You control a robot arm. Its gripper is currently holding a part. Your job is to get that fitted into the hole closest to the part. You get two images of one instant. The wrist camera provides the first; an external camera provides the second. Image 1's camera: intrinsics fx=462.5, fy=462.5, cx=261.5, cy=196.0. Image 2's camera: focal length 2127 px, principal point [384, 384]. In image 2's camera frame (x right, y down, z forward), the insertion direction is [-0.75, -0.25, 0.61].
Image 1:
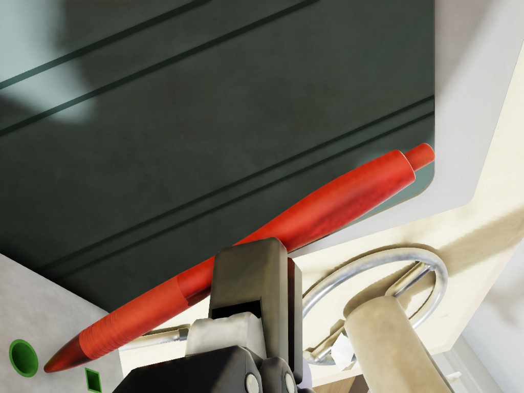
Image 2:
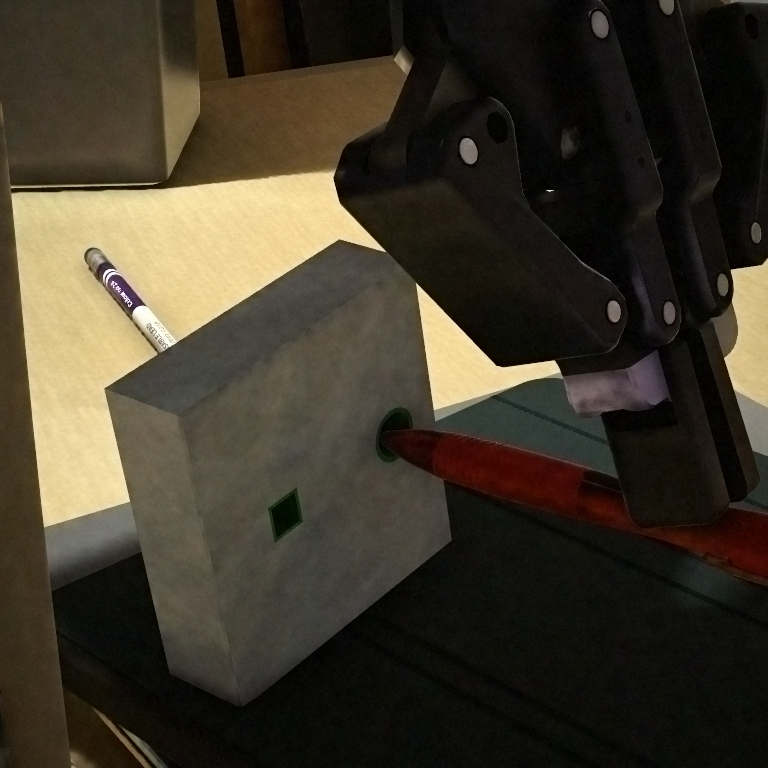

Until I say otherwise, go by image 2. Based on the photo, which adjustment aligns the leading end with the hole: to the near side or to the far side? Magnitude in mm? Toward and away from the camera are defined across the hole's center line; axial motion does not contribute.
far side, 7.5 mm
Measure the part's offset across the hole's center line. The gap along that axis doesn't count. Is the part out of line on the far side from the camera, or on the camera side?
On the camera side, 7.5 mm.
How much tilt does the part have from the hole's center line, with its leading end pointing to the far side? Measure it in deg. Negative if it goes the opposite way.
-2
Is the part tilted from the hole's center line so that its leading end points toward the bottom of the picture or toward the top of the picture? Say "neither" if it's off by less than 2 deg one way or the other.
down
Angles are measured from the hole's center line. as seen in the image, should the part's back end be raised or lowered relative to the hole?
it should be lowered.
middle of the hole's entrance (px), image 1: [24, 357]
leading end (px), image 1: [46, 369]
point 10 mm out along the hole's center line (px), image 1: [50, 343]
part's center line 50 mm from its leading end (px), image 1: [171, 298]
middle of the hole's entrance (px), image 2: [394, 434]
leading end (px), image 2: [383, 437]
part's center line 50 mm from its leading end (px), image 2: [566, 488]
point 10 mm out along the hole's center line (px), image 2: [427, 446]
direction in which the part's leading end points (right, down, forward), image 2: [-0.79, -0.21, 0.58]
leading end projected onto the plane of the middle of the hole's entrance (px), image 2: [373, 434]
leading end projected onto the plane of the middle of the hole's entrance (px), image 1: [39, 373]
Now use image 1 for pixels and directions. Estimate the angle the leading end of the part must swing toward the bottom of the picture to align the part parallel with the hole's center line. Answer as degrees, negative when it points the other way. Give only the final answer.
-1
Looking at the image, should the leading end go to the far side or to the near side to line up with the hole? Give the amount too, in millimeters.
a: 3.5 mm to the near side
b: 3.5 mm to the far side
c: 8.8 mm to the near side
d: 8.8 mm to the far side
a
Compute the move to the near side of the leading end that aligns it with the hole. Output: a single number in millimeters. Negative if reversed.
3.5
